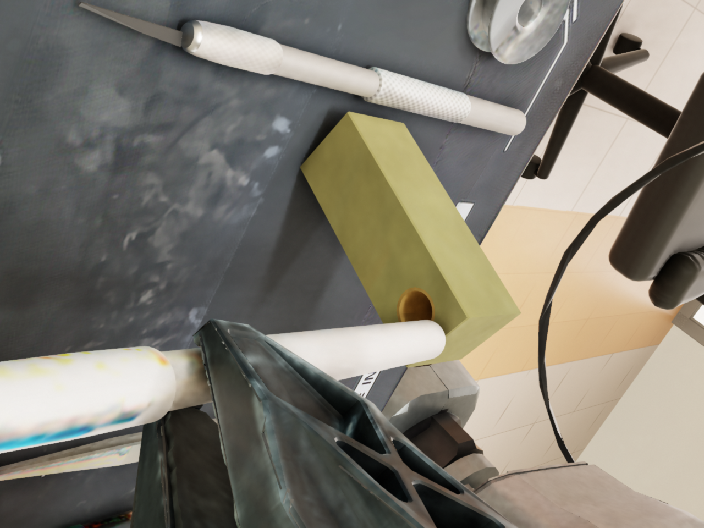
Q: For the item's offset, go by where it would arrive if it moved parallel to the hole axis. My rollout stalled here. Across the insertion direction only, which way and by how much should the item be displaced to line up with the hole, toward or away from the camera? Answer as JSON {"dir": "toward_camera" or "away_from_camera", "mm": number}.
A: {"dir": "away_from_camera", "mm": 4.1}
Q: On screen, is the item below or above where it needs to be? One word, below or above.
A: below
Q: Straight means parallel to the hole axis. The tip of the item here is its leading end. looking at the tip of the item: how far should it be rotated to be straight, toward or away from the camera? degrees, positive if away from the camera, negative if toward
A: -17°
